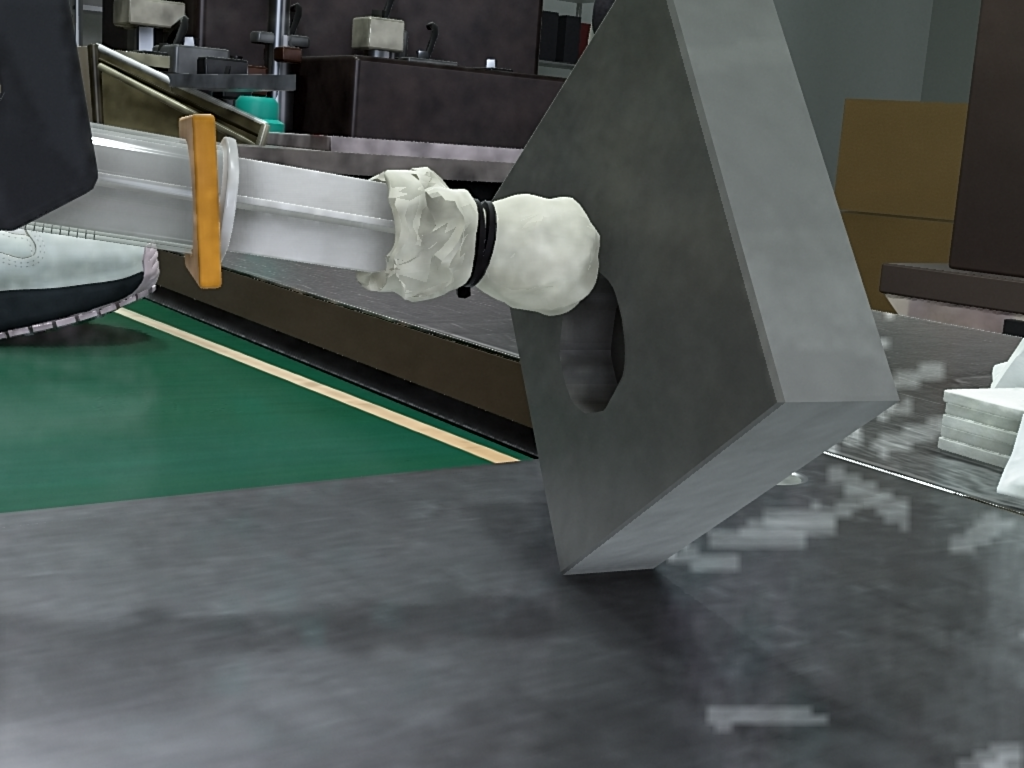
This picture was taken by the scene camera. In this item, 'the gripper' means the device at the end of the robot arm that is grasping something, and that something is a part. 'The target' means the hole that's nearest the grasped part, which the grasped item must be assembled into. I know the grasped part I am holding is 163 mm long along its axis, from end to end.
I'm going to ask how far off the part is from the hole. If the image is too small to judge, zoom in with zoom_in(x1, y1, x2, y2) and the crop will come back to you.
zoom_in(170, 0, 790, 620)
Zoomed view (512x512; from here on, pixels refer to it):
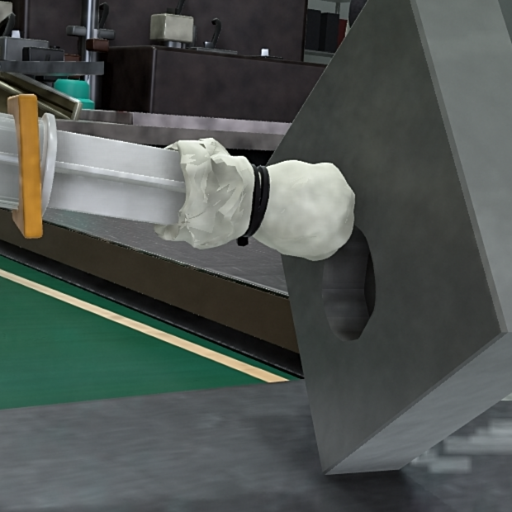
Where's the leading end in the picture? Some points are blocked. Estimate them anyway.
(347, 217)
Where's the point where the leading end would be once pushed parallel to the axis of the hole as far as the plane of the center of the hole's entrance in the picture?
(372, 218)
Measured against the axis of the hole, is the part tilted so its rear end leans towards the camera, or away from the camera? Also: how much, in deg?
3° away
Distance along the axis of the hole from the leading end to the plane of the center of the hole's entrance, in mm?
5.4 mm
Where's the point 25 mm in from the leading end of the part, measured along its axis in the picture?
(226, 198)
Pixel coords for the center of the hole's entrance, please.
(347, 284)
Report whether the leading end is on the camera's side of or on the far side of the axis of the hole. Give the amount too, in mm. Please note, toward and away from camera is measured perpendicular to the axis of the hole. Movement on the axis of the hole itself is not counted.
10.3 mm to the camera's side
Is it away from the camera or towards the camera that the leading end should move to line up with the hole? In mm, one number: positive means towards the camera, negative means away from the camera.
-10.3
